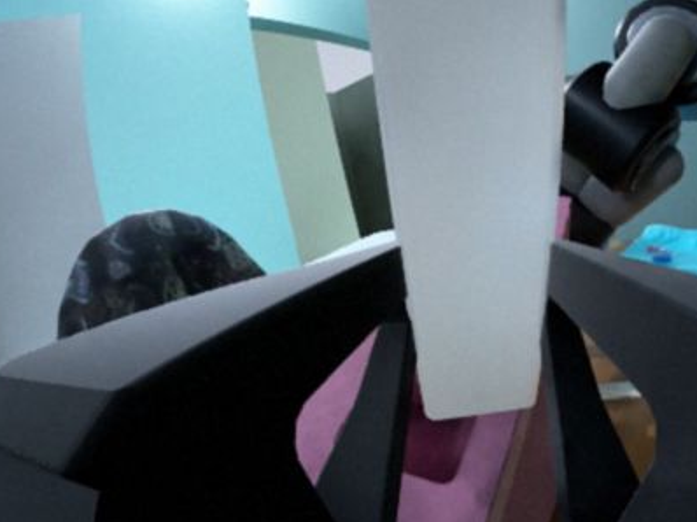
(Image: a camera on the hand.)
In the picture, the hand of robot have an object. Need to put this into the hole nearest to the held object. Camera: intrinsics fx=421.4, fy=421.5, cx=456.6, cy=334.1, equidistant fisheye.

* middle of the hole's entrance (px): (411, 412)
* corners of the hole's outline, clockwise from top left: (382, 354), (491, 376), (451, 486), (327, 449)
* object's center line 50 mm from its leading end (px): (465, 194)
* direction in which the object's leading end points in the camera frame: [0.05, 0.74, 0.67]

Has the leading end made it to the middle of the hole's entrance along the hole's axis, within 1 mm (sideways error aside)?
no
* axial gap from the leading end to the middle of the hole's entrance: 3.5 mm
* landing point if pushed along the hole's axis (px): (473, 382)
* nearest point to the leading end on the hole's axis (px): (409, 404)

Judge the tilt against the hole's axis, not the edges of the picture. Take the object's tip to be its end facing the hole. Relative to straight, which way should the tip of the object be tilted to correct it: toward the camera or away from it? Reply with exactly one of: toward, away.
away

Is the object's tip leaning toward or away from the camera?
It's leaning toward the camera.

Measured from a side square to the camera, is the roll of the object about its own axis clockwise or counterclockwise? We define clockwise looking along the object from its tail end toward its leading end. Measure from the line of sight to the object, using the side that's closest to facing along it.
counterclockwise

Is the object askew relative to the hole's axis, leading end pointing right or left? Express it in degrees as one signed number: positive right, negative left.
-1

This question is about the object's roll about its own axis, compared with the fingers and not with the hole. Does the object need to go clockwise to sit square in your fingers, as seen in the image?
Yes

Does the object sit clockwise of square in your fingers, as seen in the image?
No

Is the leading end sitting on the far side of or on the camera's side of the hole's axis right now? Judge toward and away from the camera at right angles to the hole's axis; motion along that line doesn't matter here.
far side

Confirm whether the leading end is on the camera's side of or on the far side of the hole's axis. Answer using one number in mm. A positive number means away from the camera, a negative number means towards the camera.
+6.7

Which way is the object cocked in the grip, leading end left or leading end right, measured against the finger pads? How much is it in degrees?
right, 1 deg

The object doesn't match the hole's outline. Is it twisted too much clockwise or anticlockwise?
anticlockwise

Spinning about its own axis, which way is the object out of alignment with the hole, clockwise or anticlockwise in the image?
It's out anticlockwise.
